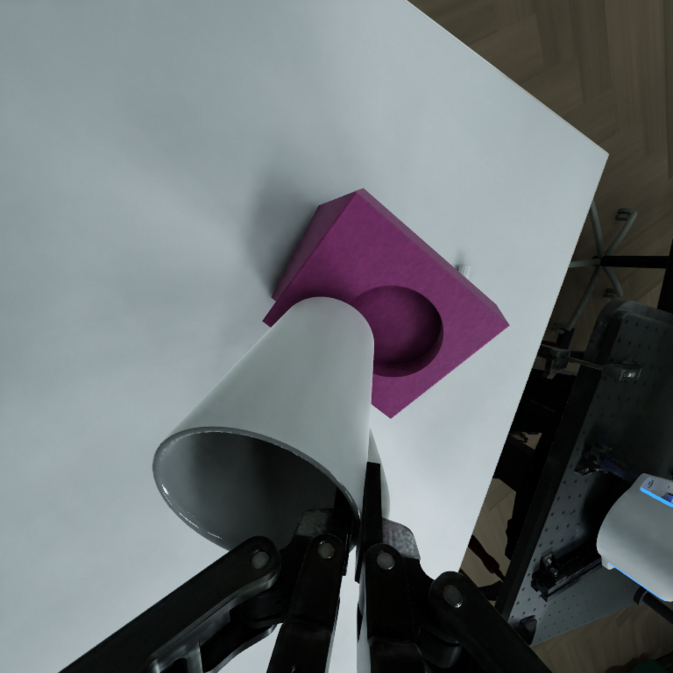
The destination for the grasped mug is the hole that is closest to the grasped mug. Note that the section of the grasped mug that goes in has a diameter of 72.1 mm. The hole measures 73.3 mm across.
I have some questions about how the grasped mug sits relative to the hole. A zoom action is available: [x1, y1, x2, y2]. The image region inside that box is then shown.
[160, 240, 550, 630]
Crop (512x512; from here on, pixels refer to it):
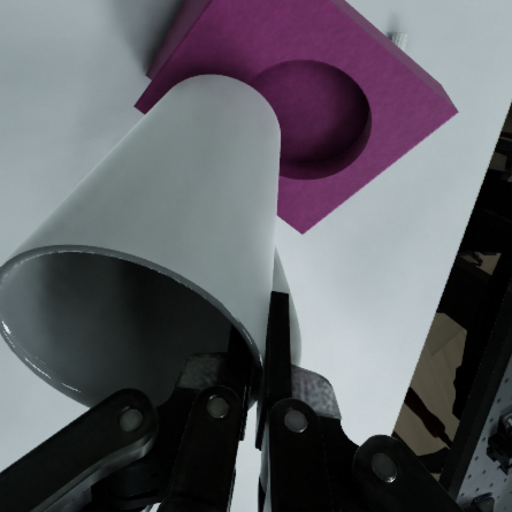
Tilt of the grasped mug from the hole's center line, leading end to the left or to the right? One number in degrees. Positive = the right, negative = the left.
-1
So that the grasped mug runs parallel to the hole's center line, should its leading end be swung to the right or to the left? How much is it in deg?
1° right
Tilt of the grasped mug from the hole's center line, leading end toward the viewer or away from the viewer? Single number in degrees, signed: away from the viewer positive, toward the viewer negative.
-2
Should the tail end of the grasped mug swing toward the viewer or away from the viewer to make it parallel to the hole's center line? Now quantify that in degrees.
2° toward
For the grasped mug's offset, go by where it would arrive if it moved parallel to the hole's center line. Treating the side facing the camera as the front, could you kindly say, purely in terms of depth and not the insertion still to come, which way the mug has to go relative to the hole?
Toward the front
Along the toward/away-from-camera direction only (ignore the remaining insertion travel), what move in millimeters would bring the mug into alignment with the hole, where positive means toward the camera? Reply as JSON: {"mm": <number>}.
{"mm": 15.6}
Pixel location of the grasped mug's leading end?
(217, 132)
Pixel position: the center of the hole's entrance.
(301, 123)
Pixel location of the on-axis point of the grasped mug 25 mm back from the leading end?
(206, 157)
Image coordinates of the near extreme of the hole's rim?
(324, 62)
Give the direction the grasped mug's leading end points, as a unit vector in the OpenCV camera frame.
[0.20, -0.49, 0.85]
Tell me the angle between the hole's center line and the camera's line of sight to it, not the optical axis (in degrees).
27
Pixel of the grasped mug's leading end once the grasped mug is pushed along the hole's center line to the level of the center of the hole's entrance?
(221, 124)
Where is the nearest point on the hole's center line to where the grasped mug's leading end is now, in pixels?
(300, 132)
